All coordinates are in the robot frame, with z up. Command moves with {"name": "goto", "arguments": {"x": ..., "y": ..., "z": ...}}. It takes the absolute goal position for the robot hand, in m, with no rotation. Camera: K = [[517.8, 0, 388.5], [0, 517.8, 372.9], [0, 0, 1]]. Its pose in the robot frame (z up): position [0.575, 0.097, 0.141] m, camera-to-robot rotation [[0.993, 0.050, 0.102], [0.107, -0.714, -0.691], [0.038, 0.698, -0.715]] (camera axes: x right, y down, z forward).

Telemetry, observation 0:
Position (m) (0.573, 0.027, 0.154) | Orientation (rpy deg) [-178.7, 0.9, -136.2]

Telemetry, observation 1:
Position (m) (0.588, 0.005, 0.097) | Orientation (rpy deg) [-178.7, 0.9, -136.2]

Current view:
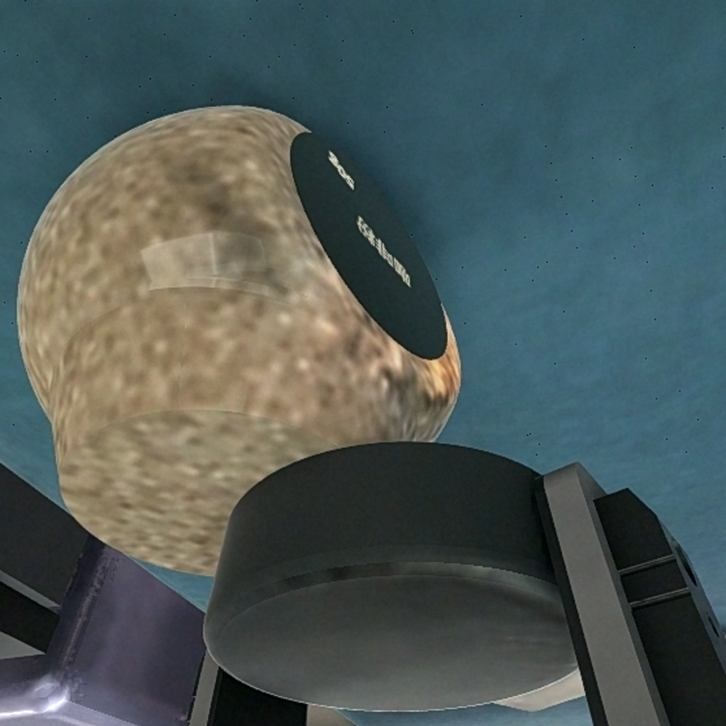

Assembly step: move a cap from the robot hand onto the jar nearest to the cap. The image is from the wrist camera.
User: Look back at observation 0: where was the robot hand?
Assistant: (0.573, 0.027, 0.154)
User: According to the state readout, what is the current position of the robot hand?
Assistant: (0.588, 0.005, 0.097)
